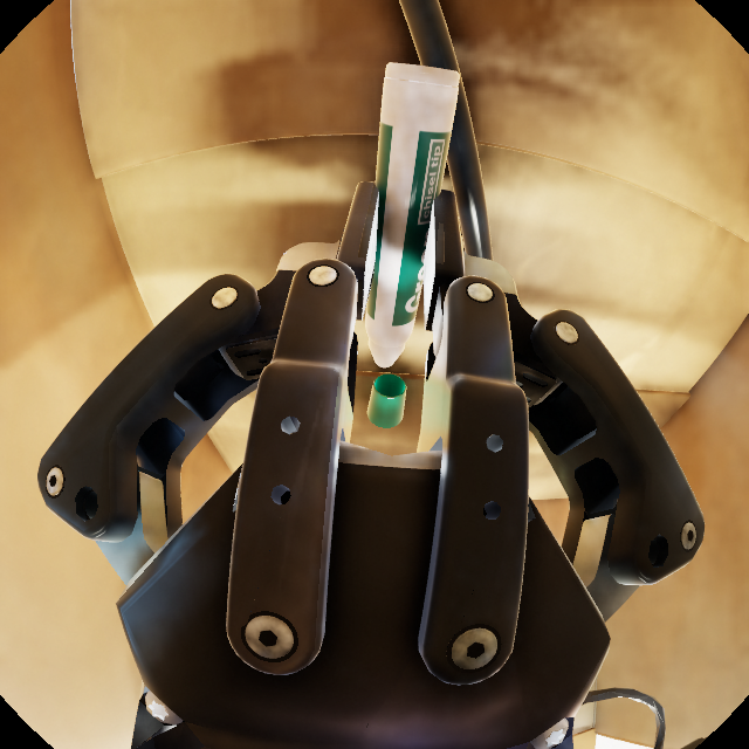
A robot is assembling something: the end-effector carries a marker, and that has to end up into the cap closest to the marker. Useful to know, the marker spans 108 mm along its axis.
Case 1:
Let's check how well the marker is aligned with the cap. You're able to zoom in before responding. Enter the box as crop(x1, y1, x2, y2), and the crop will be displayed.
crop(230, 240, 470, 480)
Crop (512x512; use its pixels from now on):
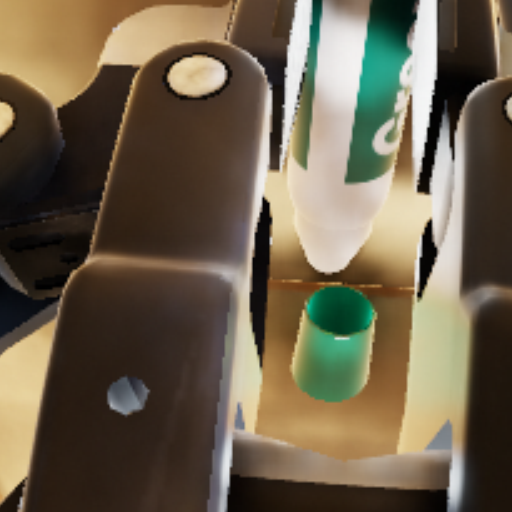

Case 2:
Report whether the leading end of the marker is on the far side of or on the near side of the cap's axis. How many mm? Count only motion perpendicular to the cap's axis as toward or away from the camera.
near side, 8.3 mm

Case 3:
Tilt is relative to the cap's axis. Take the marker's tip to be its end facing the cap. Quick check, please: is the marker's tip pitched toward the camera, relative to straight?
No

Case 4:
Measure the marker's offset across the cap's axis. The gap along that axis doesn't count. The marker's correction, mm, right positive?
4.1 mm

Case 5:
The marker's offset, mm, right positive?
-4.1 mm
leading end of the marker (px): (328, 256)
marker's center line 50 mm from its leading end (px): (358, 38)
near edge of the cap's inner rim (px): (336, 334)
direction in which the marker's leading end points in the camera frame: [-0.07, 0.61, 0.79]
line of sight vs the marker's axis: 40 degrees
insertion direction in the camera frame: [-0.08, 0.69, 0.72]
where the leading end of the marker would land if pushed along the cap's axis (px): (317, 335)
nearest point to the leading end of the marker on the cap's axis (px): (352, 232)
